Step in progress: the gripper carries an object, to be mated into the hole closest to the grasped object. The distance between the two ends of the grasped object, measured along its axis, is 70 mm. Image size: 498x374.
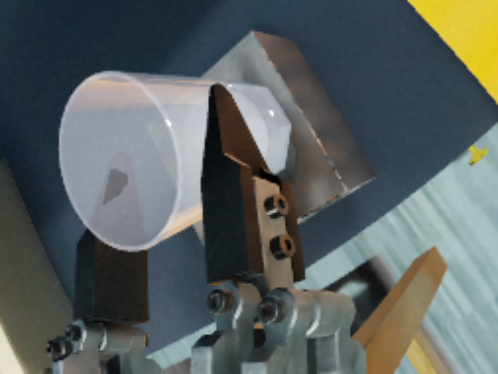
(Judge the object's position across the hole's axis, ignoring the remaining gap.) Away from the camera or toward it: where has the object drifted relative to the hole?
Toward it
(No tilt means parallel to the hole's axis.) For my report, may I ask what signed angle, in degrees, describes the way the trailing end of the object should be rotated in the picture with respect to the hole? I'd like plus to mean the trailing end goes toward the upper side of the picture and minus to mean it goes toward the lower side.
+4°
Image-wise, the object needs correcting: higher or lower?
Lower
